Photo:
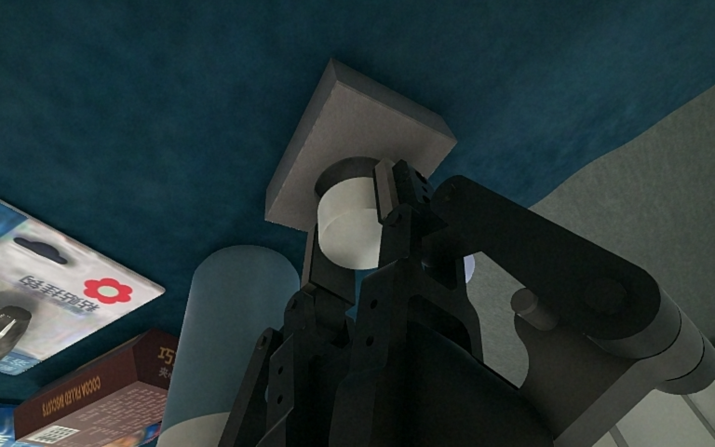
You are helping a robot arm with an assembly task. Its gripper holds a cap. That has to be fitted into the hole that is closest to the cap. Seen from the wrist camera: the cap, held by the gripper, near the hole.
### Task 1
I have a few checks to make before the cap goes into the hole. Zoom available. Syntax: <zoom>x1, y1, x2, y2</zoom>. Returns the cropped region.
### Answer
<zoom>270, 100, 450, 280</zoom>
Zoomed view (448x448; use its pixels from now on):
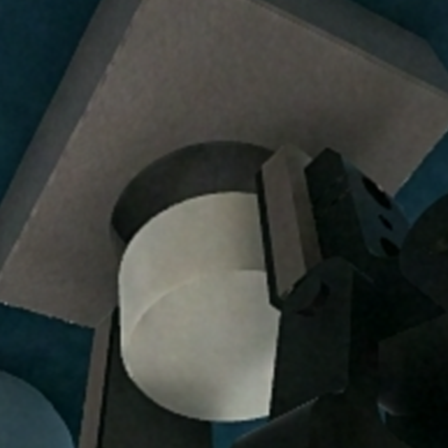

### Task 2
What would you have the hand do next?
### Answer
Tilt the cap's back end 3 degrees right, pivoting on its leading end. Move the cap 2 mm to the far side. Then slide it straight in.
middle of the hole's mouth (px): [214, 229]
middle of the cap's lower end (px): [225, 278]
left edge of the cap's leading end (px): [122, 297]
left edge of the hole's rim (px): [112, 252]
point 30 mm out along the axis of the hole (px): [241, 345]
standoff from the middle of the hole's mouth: 16 mm
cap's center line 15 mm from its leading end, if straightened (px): [239, 340]
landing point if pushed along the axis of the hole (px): [212, 220]
